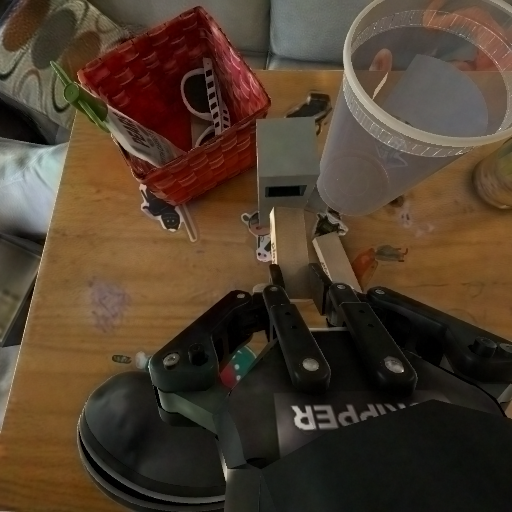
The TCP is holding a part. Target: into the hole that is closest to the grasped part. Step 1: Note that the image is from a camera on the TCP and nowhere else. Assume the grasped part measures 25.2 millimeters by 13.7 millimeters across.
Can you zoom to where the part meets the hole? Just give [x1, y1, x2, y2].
[190, 150, 370, 330]
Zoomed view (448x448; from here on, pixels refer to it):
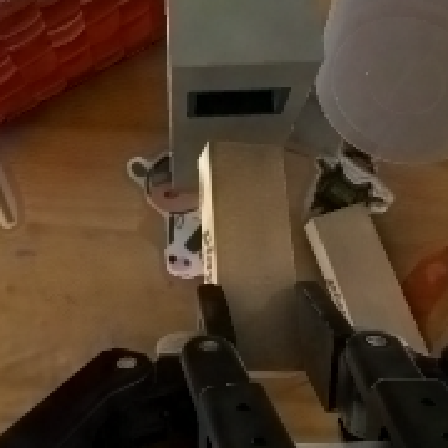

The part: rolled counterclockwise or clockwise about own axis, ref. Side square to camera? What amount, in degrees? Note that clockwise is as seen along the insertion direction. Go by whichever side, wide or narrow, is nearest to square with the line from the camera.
Clockwise, 20°

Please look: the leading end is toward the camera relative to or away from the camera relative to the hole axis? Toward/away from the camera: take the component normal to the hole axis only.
Away

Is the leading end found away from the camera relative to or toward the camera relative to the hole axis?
Away

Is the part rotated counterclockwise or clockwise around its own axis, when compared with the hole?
Clockwise

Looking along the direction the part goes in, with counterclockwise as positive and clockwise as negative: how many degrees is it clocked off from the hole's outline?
-12°

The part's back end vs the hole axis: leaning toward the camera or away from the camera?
Toward

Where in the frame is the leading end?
(239, 153)

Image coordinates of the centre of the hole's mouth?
(236, 103)

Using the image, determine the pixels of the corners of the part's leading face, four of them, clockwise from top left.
(208, 139), (282, 145), (267, 166), (197, 160)

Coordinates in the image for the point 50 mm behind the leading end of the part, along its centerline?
(250, 295)

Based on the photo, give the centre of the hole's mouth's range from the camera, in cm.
18.3 cm

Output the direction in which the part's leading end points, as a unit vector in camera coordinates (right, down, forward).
[-0.02, -0.94, 0.34]

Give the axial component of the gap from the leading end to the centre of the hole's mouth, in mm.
10.2 mm

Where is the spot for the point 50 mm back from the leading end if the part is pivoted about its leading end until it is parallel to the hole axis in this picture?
(249, 300)

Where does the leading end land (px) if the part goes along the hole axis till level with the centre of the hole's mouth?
(237, 125)
